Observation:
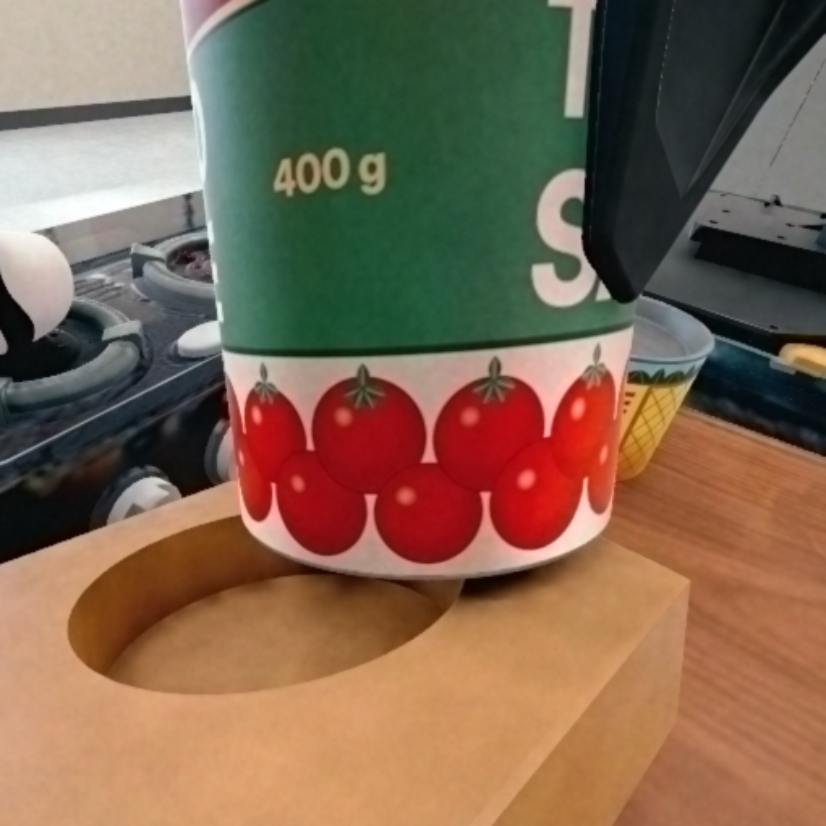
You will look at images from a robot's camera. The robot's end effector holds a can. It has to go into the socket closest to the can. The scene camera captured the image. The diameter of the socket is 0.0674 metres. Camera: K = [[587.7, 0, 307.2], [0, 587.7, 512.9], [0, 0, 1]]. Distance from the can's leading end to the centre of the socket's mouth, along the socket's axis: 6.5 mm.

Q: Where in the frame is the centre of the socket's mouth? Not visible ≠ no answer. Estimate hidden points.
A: [267, 572]

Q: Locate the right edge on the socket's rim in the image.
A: [460, 549]

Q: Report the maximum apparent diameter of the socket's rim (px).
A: 403 px

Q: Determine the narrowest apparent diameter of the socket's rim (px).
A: 176 px

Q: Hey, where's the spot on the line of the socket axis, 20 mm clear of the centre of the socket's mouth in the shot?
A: [248, 462]

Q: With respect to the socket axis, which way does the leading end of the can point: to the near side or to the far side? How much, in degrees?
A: far side, 1 degree

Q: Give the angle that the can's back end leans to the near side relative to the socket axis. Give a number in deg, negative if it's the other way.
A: 1

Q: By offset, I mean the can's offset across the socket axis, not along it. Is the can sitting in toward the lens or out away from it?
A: out

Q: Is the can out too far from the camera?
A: Yes

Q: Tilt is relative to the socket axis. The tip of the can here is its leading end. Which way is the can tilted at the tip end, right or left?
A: Left

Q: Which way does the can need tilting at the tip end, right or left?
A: Right

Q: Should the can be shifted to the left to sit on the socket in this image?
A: Yes
